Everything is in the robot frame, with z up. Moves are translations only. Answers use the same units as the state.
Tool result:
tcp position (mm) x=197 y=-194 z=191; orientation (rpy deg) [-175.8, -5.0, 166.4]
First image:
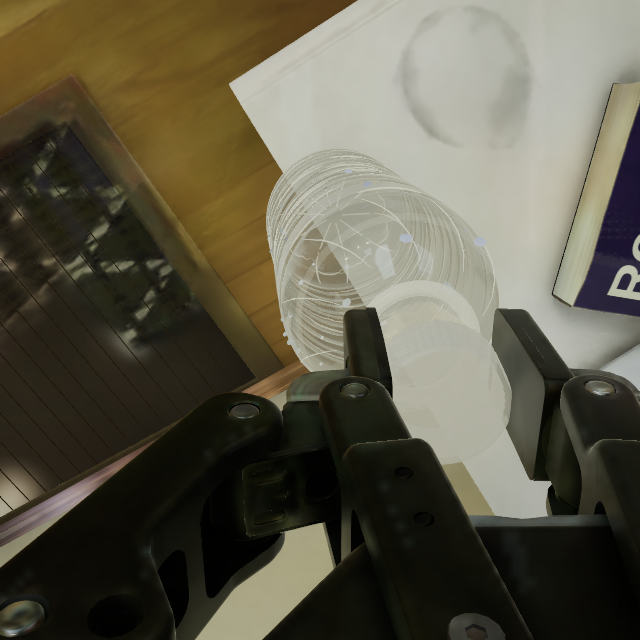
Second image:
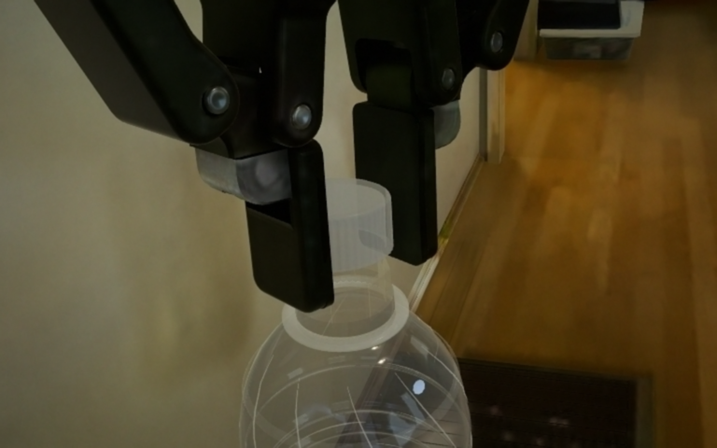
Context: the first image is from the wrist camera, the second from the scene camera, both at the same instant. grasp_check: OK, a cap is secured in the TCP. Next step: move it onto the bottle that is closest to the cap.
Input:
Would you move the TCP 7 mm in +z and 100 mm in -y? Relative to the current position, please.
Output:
x=0 y=-100 z=7
